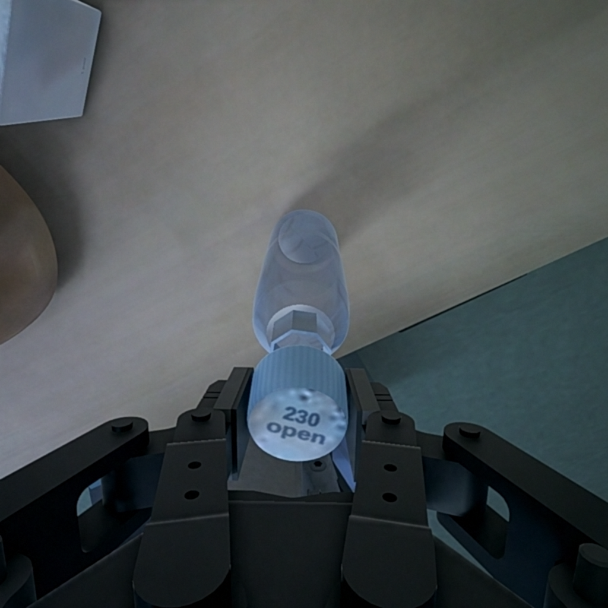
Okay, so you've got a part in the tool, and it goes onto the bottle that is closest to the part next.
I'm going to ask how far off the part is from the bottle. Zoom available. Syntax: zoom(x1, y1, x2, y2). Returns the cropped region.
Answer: zoom(160, 240, 400, 480)
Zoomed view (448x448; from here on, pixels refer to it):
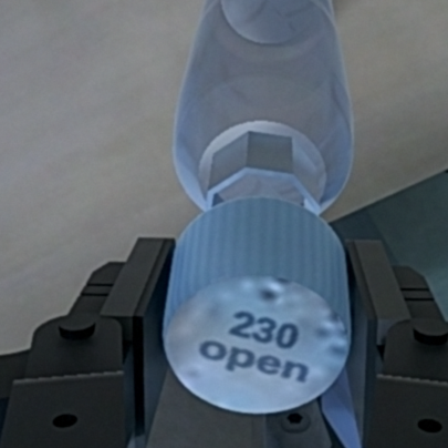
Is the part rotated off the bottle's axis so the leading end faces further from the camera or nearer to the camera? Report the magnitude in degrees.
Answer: 1° nearer
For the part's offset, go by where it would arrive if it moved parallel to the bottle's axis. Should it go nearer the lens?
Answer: No
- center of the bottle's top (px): (260, 219)
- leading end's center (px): (259, 266)
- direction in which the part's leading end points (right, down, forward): [0.01, -0.46, 0.89]
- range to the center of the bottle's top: 19.2 cm
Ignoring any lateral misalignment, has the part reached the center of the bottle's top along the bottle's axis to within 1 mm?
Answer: no
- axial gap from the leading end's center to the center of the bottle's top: 31.3 mm
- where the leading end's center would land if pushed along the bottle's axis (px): (262, 184)
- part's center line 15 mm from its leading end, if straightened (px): (257, 317)
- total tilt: 1°
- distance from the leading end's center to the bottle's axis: 9.6 mm
